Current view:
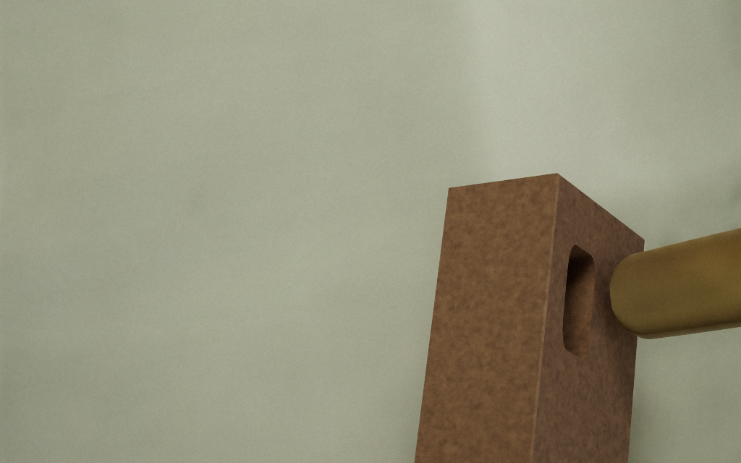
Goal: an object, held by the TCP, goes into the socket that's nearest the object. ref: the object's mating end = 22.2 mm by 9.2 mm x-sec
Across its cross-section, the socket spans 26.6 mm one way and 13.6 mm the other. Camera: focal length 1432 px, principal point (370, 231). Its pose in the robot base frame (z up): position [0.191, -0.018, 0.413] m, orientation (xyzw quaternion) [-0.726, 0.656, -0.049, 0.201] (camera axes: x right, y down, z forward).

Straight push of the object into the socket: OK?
No. Swing the object's back end 6 degrees toward the bottom of the picture and 8 degrees toward the viewer, pivoting on its leading end. Roll it 8 degrees clockwise, as seen from its back end. Move the object 13 mm toward the viewer. Then slide it straight in.
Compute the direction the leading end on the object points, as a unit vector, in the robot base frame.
[-0.15, 0.93, -0.34]
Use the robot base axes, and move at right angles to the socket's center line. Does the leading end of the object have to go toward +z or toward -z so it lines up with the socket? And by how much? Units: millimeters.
+z, 11 mm
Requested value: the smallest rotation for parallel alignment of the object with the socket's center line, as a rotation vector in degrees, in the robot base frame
[-5, -4, -8]
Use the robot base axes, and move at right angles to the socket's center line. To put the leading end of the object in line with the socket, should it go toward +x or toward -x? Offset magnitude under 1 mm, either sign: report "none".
-x
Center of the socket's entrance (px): (579, 301)
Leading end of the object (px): (617, 301)
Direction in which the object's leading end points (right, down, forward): [-0.86, 0.21, 0.47]
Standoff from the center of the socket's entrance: 4 mm
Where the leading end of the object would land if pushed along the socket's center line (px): (604, 302)
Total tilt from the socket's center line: 10 degrees
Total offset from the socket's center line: 13 mm
